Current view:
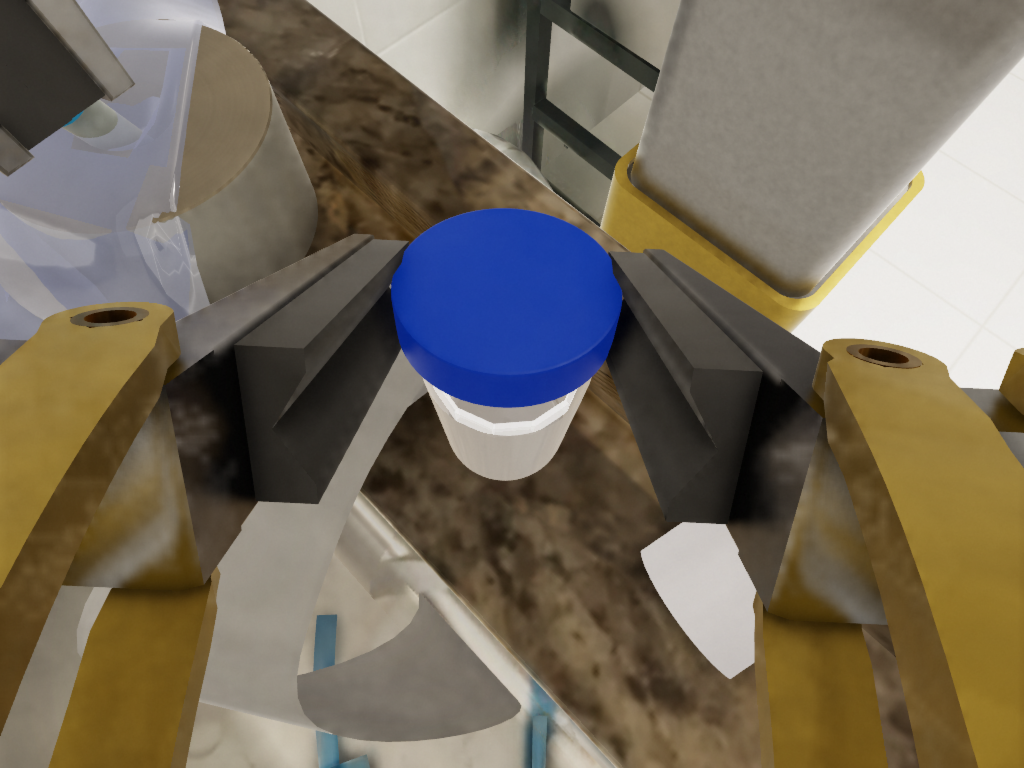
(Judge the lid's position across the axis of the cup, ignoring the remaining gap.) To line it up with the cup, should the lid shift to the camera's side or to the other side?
the other side
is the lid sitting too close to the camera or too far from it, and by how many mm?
too close to the camera, 3.4 mm
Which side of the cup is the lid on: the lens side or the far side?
the lens side
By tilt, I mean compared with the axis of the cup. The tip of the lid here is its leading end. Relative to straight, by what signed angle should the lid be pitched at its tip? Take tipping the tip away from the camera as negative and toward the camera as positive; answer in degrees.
-12°
